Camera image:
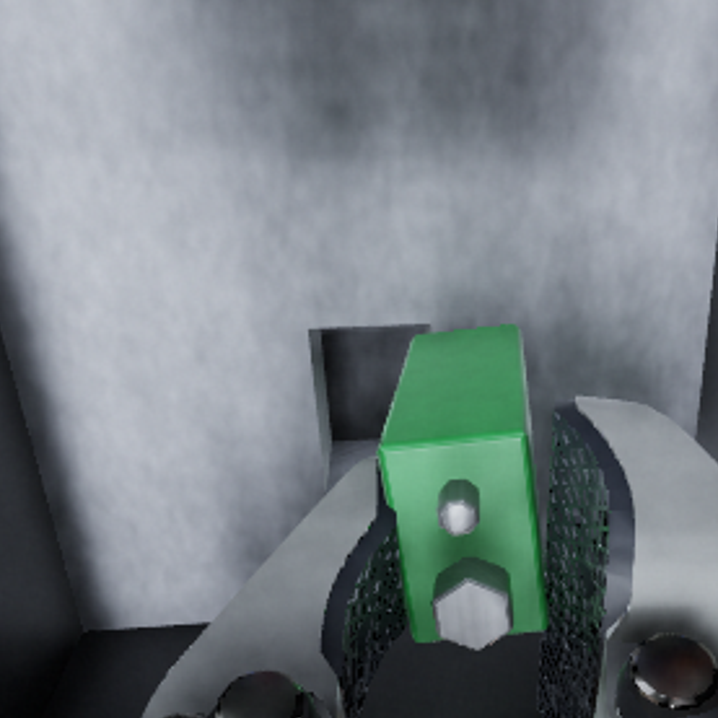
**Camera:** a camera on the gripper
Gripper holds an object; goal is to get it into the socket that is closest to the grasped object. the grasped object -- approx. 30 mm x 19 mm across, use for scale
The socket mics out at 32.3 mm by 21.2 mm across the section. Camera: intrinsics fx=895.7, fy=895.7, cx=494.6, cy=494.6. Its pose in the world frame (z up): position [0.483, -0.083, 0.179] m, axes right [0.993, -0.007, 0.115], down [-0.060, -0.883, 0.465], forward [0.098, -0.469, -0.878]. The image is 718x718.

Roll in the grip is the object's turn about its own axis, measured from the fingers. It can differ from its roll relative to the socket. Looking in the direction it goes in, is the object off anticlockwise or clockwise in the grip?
anticlockwise
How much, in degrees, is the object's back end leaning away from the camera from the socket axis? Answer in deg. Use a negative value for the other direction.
-2
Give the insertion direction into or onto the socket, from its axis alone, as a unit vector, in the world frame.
[0.00, 0.00, -1.00]
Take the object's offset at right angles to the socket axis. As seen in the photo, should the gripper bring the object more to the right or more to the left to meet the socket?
It should bring it more to the left.
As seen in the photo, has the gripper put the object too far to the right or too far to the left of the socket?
It has put it too far to the right.
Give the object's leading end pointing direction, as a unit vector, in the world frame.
[0.12, -0.04, -0.99]
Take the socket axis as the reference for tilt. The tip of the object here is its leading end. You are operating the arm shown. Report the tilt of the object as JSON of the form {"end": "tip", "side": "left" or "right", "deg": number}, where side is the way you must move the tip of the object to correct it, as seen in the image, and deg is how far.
{"end": "tip", "side": "left", "deg": 7}
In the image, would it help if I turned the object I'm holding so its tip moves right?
No
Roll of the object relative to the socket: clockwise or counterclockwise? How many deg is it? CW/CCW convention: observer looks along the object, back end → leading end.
Counterclockwise, 6°
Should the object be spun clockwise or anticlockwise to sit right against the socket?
clockwise
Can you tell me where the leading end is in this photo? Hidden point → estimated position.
(476, 409)
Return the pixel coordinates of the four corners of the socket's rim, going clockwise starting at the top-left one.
(306, 328), (431, 323), (438, 488), (324, 495)
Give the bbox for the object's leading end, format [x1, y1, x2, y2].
[410, 321, 537, 489]
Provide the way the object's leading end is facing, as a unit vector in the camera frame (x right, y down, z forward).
[0.00, -0.44, 0.90]
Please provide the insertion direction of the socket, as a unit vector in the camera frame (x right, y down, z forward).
[-0.11, -0.47, 0.88]
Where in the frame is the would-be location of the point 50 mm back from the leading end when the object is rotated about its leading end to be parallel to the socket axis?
(513, 555)
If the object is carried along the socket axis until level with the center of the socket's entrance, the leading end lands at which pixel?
(474, 403)
